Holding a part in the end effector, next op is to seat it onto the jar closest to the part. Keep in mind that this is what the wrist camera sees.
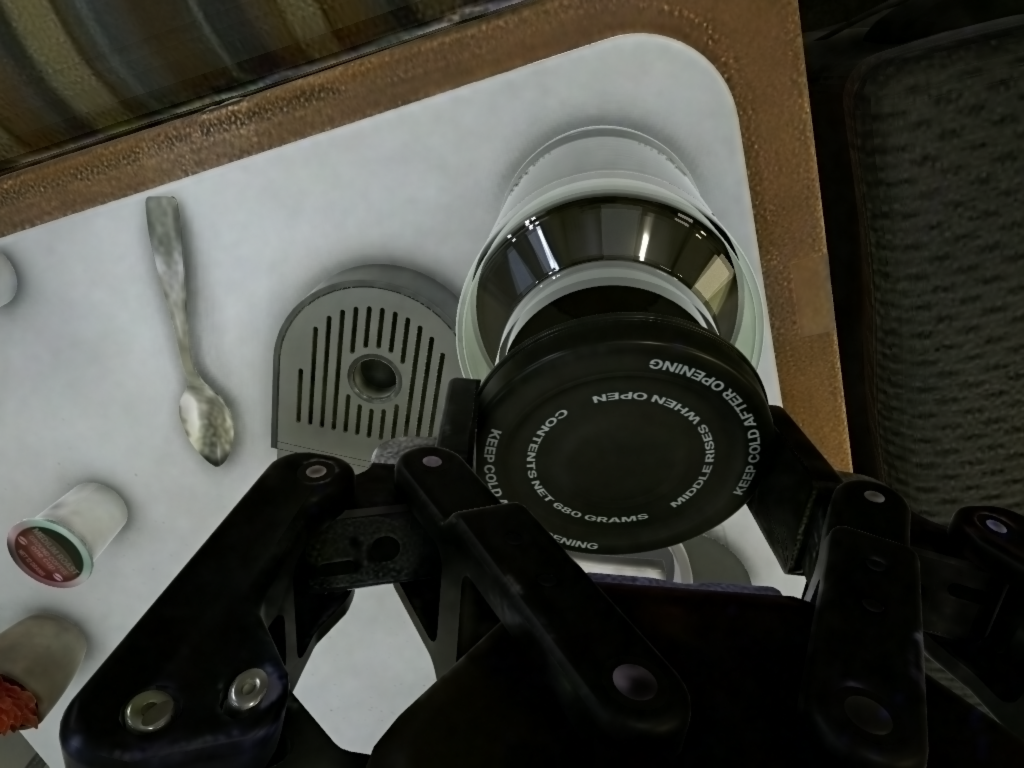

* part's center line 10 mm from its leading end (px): (619, 465)
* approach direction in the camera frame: [0.10, -0.44, 0.89]
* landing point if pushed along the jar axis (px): (612, 391)
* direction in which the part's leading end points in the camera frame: [0.02, -0.64, 0.77]
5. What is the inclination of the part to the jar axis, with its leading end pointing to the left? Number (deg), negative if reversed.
3
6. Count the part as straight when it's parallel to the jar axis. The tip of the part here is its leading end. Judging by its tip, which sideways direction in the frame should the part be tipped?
Right
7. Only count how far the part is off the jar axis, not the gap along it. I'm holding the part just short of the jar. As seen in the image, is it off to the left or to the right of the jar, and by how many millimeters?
To the right, 0.7 mm
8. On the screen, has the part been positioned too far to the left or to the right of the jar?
It has been positioned too far to the right.
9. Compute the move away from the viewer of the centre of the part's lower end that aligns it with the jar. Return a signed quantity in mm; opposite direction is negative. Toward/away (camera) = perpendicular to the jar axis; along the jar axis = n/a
-0.4
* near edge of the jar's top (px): (601, 276)
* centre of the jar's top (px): (609, 390)
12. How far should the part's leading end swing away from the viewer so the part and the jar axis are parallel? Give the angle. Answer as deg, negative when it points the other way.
14
